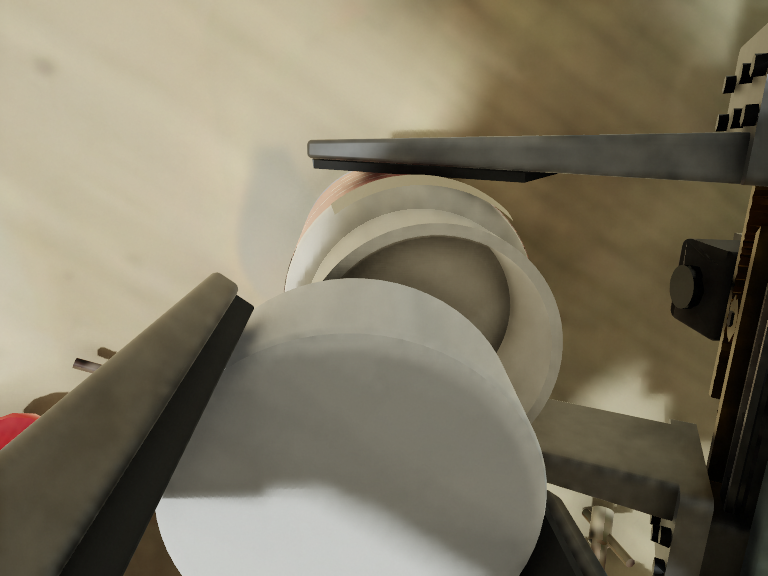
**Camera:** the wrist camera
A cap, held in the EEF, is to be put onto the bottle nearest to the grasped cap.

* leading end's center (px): [356, 429]
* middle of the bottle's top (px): [432, 356]
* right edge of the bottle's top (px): [563, 324]
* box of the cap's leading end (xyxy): [196, 278, 514, 554]
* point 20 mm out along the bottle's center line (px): [457, 411]
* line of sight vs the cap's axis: 33 deg
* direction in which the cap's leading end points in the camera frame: [-0.02, -0.32, 0.95]
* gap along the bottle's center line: 6 mm
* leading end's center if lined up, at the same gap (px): [439, 371]
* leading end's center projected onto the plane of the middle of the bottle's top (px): [354, 410]

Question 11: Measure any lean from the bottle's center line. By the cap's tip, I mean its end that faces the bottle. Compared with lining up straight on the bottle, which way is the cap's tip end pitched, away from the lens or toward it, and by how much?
Toward the lens, 3°

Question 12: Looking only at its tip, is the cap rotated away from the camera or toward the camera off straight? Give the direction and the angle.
Toward the camera, 3°

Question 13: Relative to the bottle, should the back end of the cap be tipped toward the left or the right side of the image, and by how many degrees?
Toward the right side, 5 degrees

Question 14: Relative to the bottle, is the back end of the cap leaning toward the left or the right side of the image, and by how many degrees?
Toward the left side, 5 degrees

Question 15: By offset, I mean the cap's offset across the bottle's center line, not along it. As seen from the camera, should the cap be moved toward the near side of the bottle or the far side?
near

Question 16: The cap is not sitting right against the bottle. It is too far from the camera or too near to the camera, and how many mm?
Too far from the camera, by 7 mm.
